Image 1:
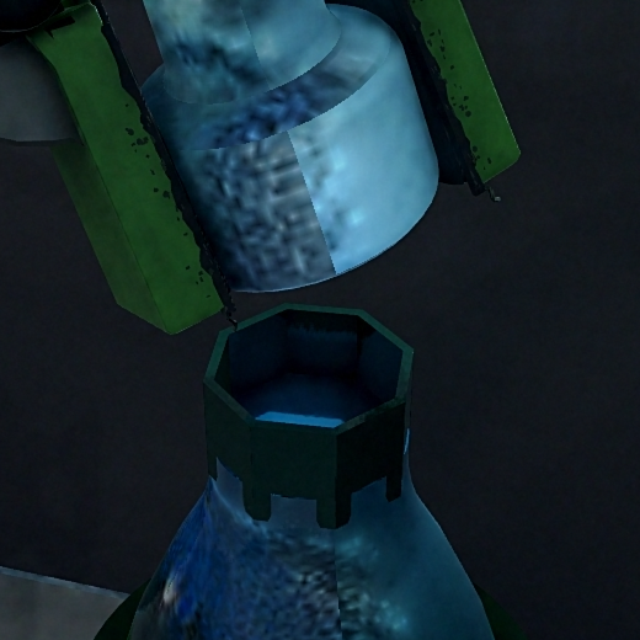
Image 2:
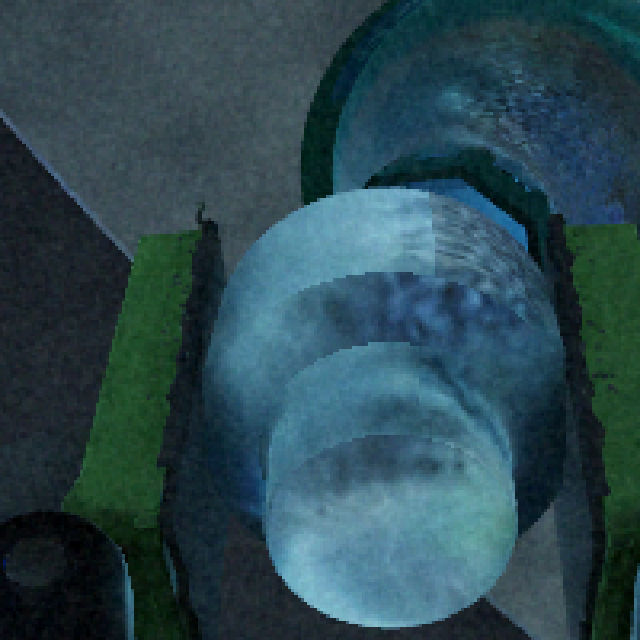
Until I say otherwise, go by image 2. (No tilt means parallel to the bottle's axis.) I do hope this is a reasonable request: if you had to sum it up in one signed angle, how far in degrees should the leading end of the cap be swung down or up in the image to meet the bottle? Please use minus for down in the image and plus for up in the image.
-8°
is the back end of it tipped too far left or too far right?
right
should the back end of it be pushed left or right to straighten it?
left
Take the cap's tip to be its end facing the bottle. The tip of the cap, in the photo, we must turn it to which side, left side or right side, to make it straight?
right
